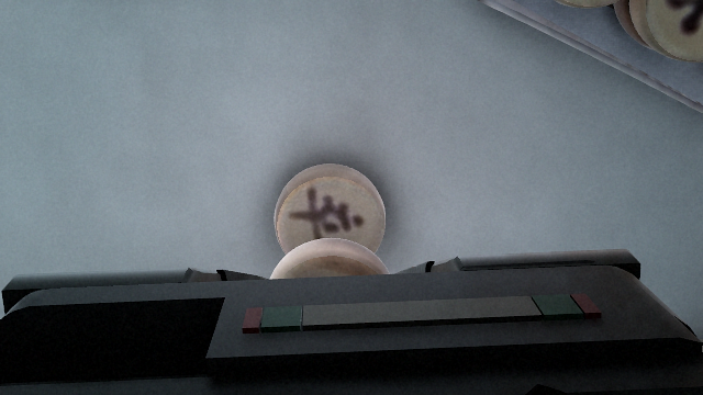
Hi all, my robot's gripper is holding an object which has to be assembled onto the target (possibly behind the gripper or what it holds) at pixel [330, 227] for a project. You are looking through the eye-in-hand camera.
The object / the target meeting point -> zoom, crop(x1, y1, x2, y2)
crop(230, 80, 510, 360)
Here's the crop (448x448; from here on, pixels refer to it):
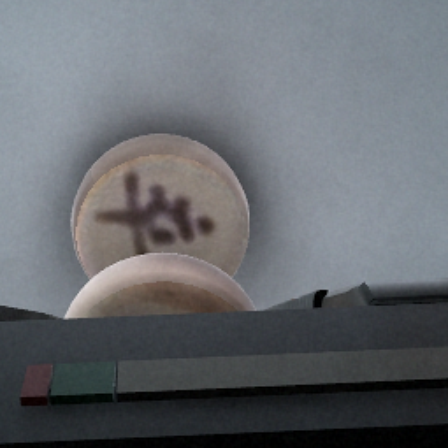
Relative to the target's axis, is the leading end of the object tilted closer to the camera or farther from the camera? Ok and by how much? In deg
farther, 1°
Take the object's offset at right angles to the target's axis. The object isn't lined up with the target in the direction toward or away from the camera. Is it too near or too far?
Too far
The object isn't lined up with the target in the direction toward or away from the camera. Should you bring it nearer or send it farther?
Nearer
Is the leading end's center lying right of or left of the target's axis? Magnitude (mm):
left, 1 mm
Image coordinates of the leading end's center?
[161, 342]
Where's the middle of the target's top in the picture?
[161, 236]
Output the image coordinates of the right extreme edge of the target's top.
[248, 232]
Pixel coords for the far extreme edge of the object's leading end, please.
[165, 431]
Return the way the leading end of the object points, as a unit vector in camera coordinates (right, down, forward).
[-0.03, -0.33, 0.94]
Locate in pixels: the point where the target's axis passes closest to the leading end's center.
[164, 315]
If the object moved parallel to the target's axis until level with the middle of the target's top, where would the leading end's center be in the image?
[158, 260]
